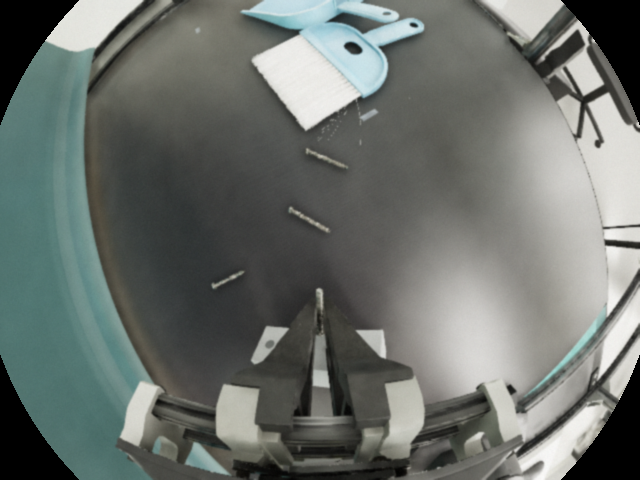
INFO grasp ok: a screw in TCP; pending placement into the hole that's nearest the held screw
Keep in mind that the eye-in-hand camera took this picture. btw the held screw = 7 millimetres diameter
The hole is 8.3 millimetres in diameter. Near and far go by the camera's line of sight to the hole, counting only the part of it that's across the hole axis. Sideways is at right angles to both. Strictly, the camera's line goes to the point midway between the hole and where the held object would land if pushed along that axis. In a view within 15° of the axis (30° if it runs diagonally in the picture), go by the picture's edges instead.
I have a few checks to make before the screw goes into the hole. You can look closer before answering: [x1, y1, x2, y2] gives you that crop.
[260, 280, 360, 380]
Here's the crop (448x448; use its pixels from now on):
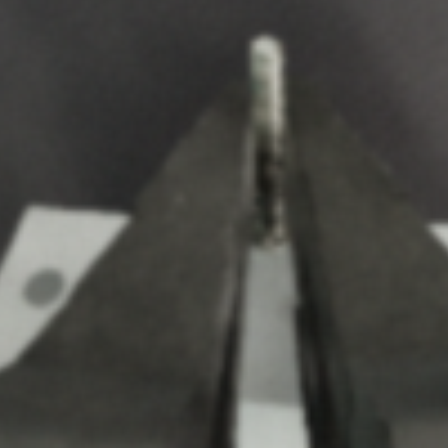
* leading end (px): (270, 239)
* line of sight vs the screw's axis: 34°
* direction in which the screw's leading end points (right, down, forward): [0.01, 0.84, 0.55]
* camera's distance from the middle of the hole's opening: 17.3 cm
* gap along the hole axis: 15 mm
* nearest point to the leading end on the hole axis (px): (274, 262)
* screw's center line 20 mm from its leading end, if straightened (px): (230, 160)
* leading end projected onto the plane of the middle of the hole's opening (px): (296, 290)

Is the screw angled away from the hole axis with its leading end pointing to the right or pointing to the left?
left

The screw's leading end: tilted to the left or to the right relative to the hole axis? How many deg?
14° left

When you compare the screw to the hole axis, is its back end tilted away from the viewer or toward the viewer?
toward

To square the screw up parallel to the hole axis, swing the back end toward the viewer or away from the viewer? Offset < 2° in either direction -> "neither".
away

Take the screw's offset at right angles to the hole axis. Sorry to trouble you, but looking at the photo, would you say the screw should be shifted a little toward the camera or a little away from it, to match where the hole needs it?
toward
